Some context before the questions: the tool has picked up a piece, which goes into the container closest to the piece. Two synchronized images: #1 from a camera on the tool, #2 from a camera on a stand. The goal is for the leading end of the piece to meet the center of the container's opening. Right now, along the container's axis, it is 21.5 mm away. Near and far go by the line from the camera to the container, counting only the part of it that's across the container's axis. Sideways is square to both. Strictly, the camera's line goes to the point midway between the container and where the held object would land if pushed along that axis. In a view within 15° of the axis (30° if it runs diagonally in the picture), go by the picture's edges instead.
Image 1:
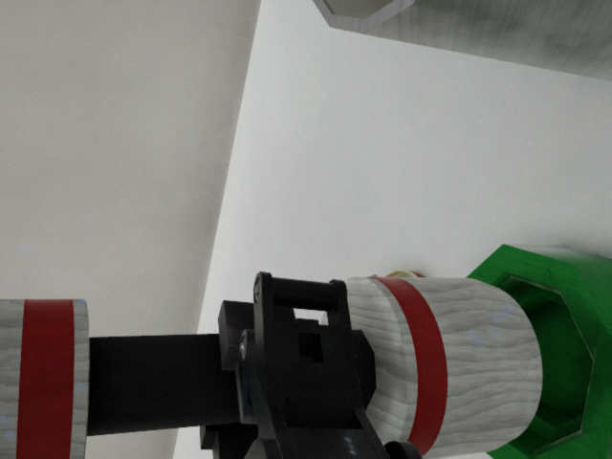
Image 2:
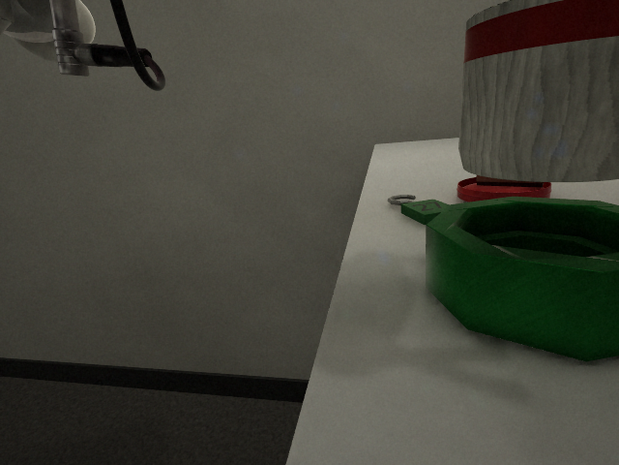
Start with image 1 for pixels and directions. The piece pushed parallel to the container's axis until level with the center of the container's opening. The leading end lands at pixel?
[535, 357]
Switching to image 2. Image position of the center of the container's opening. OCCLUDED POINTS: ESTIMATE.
[545, 223]
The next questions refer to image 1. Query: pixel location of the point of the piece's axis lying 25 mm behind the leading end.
[417, 365]
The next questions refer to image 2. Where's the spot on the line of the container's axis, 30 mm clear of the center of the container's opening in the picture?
[556, 137]
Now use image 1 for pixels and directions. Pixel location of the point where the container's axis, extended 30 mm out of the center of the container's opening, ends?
[446, 367]
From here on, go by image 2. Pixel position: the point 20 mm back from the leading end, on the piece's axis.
[552, 102]
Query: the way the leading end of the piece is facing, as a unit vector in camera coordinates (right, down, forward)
[0.08, 0.94, 0.33]
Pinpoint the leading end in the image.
[543, 167]
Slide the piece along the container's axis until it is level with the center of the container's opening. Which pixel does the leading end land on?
[536, 229]
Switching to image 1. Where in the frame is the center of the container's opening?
[517, 361]
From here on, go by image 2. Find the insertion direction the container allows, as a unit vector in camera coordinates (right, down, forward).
[0.10, 0.94, 0.32]
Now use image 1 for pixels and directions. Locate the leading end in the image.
[484, 361]
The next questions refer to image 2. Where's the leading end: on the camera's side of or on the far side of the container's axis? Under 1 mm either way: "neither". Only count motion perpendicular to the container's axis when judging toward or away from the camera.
Camera's side
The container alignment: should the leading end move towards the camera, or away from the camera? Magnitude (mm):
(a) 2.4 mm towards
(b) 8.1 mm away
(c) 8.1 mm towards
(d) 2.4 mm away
b
